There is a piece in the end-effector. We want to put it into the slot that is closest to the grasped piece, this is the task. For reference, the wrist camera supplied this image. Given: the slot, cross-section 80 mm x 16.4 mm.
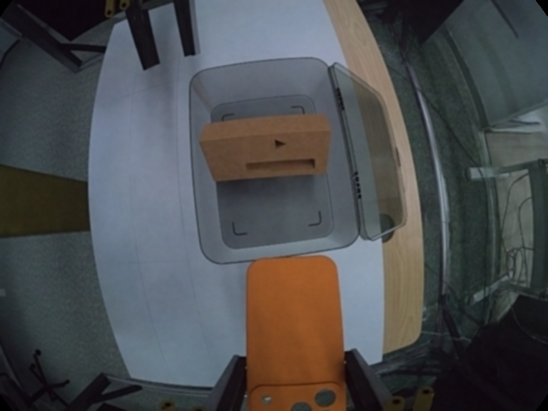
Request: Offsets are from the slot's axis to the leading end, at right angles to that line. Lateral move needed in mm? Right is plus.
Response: -5.0 mm
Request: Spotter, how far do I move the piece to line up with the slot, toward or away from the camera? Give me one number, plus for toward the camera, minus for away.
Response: -2.6 mm
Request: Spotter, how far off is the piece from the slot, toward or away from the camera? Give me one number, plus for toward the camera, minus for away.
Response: +2.6 mm
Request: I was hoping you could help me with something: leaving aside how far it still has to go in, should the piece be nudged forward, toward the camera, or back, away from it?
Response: back
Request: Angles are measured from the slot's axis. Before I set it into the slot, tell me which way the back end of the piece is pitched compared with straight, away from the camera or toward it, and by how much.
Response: Away from the camera by 7°
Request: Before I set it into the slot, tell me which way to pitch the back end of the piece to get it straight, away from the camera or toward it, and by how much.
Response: Toward the camera by 7°
